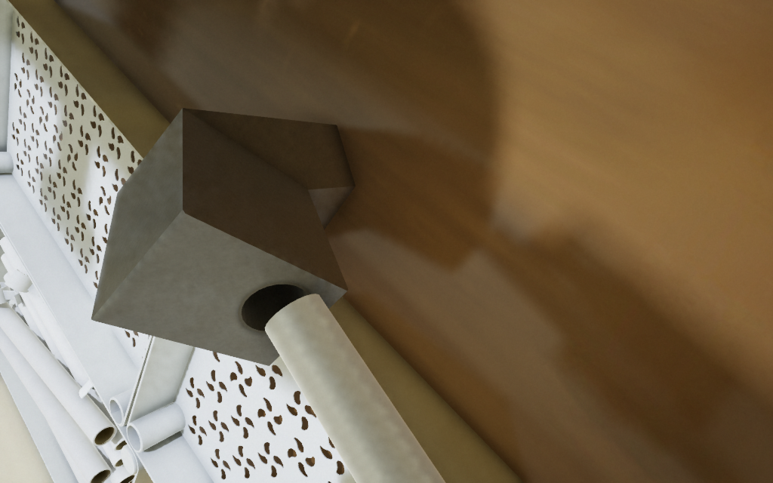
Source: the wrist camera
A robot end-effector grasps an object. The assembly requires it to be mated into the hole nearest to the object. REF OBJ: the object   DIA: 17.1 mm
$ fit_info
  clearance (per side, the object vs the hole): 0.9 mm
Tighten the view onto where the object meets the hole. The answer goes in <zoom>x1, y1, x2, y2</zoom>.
<zoom>180, 180, 460, 460</zoom>
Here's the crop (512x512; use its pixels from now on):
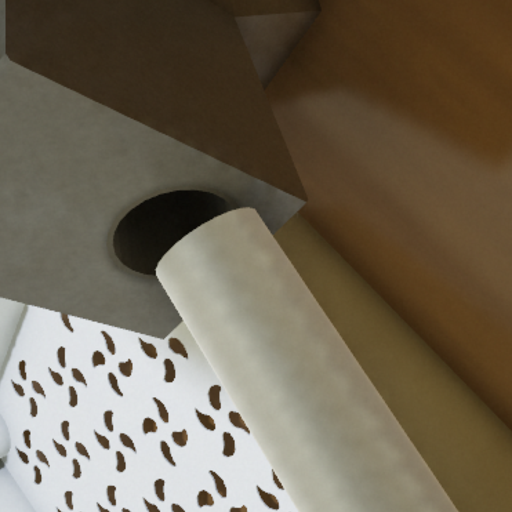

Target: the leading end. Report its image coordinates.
[208, 243]

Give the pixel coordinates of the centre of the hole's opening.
[177, 234]

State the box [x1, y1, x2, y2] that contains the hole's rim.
[112, 189, 237, 276]

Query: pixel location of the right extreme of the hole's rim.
[237, 218]

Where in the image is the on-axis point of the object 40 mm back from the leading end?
[360, 483]

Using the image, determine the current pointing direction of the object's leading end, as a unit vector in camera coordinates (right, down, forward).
[-0.58, -0.75, 0.32]

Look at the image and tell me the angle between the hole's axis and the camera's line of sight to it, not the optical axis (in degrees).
48.0°

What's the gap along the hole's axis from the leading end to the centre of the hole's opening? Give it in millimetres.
5 mm

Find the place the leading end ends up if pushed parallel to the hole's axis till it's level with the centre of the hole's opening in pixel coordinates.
[202, 220]

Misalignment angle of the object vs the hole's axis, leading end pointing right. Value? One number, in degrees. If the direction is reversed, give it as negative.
-17.1

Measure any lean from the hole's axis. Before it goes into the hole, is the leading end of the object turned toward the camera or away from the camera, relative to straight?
toward

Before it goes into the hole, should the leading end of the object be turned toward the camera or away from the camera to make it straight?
away

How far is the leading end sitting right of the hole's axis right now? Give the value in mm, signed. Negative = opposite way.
4

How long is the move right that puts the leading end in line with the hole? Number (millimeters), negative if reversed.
-4

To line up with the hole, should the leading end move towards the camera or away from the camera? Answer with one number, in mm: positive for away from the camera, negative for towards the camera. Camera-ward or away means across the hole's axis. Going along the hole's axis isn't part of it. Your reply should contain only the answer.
2

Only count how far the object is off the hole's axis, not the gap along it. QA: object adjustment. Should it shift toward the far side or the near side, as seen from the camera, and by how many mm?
Far side, 2 mm
